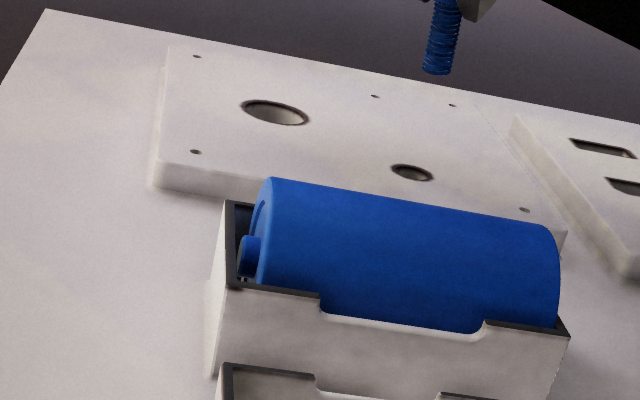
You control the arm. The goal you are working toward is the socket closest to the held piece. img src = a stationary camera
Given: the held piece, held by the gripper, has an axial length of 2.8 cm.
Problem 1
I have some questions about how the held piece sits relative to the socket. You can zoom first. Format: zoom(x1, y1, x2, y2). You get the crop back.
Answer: zoom(280, 0, 580, 300)
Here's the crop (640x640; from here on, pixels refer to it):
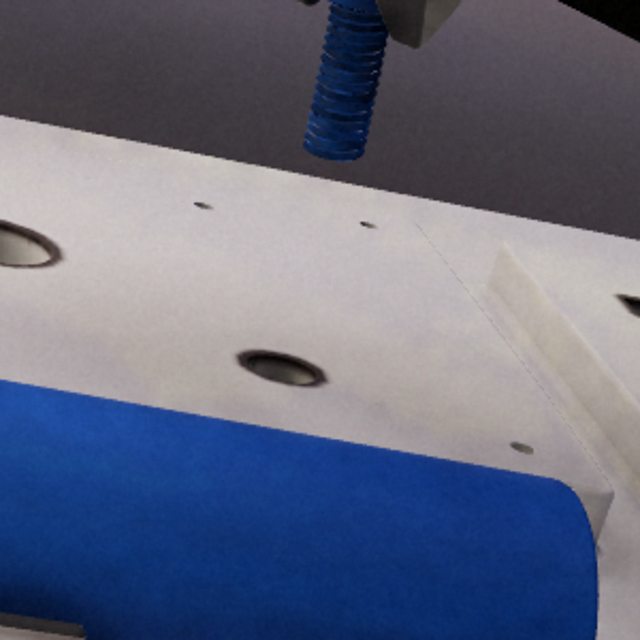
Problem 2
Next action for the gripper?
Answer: Tilt the held piece's back end 4 degrees right and 7 degrees away from the camera, pivoting on its leading end. Shift the held piece 1 mm right and 3 mm away from the camera. Then guide it straight in.
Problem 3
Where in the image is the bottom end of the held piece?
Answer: (333,149)
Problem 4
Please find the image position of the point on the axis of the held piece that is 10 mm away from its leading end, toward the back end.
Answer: (348,74)
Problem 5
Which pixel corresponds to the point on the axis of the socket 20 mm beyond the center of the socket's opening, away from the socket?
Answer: (321,226)
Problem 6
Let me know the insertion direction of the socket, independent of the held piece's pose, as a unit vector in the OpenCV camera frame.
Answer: [-0.22, 0.90, 0.37]
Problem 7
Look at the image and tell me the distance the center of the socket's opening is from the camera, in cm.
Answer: 30.1 cm
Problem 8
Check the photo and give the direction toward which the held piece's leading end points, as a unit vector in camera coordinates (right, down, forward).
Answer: [-0.13, 0.87, 0.48]
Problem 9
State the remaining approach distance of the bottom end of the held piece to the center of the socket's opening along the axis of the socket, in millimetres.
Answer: 31 mm
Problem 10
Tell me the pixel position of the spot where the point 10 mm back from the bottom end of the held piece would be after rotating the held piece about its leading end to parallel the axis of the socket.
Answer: (354,73)
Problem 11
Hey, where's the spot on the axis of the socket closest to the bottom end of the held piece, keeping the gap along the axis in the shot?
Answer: (343,147)
